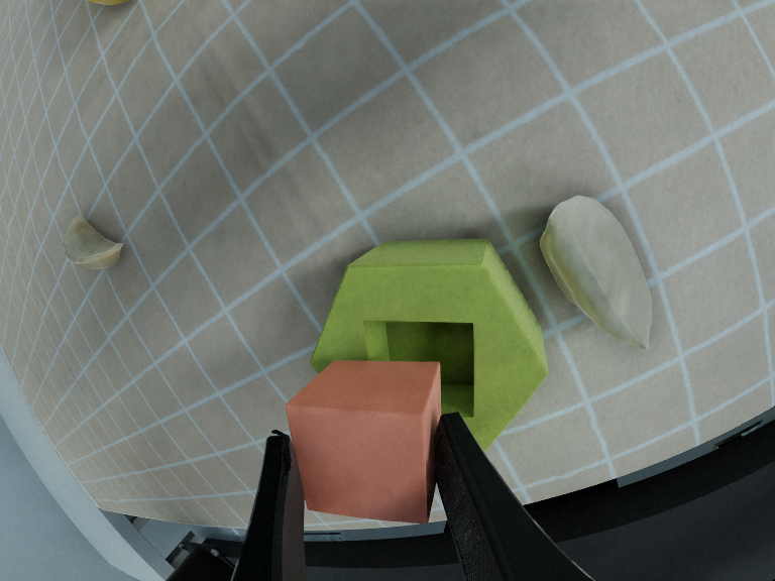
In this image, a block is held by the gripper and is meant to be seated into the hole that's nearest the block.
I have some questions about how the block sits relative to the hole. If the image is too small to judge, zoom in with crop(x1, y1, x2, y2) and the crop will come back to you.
crop(220, 261, 540, 581)
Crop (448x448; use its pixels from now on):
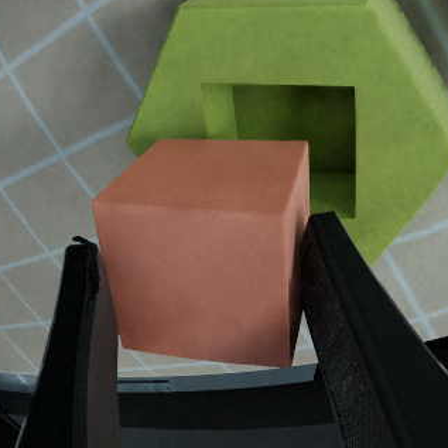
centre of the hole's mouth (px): (280, 154)
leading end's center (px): (236, 207)
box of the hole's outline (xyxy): [200, 82, 355, 219]
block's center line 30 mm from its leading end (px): (199, 278)
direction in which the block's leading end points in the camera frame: [0.23, -0.16, 0.96]
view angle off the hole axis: 33°
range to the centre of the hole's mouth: 12.6 cm
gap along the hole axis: 8.9 mm
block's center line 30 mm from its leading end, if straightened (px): (190, 295)
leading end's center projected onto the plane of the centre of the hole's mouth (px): (247, 187)
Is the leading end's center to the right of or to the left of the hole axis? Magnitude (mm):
left, 3.8 mm
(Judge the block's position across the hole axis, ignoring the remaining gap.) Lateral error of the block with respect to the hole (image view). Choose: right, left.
Left
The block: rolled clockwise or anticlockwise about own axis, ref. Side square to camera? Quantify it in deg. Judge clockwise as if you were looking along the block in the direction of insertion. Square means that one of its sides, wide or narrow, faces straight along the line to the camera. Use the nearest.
anticlockwise, 28°
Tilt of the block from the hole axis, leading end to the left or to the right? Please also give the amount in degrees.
0°
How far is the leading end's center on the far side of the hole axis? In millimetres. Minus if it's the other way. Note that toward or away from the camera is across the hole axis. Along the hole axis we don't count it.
+13.2
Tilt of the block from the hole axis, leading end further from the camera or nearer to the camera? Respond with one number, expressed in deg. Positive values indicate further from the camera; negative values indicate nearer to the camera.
+10
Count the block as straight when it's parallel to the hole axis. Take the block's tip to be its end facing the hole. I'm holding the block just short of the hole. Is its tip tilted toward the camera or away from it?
Away from the camera.
